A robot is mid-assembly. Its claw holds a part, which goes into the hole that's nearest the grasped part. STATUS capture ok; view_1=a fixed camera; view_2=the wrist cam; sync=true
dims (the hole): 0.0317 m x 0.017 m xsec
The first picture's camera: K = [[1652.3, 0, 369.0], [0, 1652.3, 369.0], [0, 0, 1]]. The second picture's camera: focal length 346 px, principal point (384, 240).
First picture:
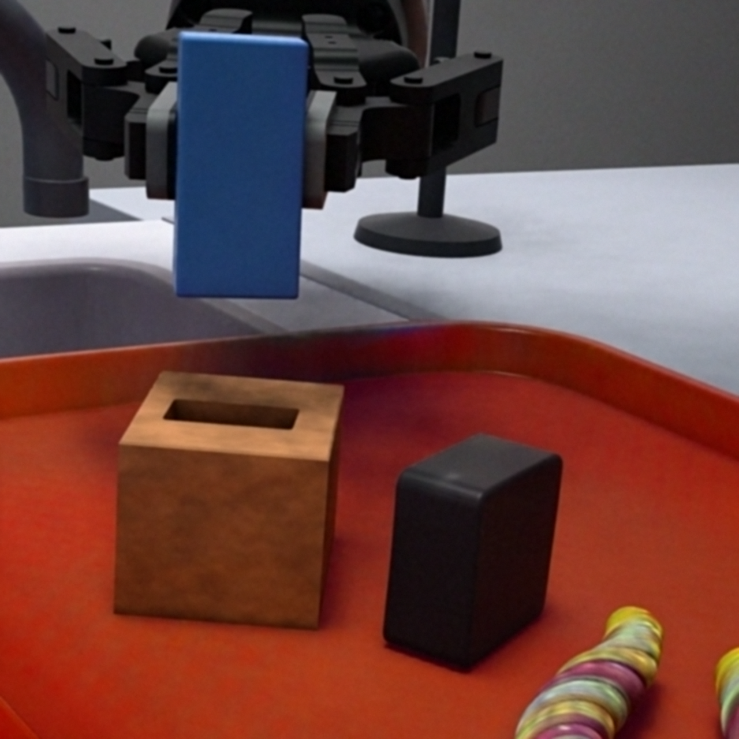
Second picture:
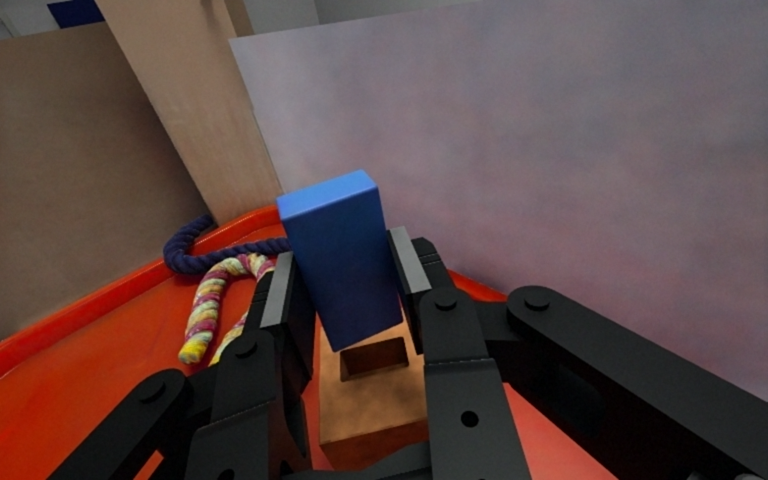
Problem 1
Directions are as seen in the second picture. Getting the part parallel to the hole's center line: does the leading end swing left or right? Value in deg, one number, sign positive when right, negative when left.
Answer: 0
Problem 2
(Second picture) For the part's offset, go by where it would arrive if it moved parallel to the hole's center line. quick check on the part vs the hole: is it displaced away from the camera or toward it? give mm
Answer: toward the camera, 6 mm
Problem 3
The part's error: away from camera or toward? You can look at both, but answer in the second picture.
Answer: Toward the camera.
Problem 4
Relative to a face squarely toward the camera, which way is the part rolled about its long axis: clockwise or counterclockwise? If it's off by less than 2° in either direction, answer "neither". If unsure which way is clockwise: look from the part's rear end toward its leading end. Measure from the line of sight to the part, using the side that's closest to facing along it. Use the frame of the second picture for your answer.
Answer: counterclockwise
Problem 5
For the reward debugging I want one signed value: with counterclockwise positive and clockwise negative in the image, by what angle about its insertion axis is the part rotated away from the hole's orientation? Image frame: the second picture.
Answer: 14°
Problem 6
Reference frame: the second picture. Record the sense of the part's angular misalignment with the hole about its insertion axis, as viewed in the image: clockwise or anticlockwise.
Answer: anticlockwise
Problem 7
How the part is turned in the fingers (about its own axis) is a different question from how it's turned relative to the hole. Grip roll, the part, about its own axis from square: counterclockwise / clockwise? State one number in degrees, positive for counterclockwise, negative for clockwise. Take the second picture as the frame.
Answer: 13
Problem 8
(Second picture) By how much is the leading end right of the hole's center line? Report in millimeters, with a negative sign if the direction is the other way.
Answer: 1
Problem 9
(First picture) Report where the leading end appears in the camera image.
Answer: (235, 292)
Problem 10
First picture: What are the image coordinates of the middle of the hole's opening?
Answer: (232, 414)
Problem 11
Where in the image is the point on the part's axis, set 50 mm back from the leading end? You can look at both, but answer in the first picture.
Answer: (244, 84)
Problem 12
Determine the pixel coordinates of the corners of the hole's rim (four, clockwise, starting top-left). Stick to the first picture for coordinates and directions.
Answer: (173, 398), (299, 408), (293, 430), (162, 419)
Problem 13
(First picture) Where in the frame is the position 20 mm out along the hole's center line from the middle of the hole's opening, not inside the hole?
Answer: (236, 334)
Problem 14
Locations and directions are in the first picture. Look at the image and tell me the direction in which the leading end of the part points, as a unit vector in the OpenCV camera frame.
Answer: [-0.07, 0.96, 0.28]
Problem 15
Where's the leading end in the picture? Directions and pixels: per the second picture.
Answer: (364, 325)
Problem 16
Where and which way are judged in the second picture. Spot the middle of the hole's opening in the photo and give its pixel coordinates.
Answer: (373, 358)
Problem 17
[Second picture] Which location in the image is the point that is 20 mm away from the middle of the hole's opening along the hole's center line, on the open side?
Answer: (364, 330)
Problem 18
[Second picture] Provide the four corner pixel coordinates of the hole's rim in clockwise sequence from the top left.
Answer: (339, 351), (403, 335), (410, 366), (340, 382)
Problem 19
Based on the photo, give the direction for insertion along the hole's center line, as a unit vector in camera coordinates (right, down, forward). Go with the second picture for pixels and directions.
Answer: [0.18, 0.80, 0.58]
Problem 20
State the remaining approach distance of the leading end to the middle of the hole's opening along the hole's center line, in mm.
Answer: 29 mm
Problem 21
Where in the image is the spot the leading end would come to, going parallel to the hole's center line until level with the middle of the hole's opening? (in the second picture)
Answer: (377, 367)
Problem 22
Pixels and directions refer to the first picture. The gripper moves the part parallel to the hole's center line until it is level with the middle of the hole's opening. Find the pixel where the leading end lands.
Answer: (229, 406)
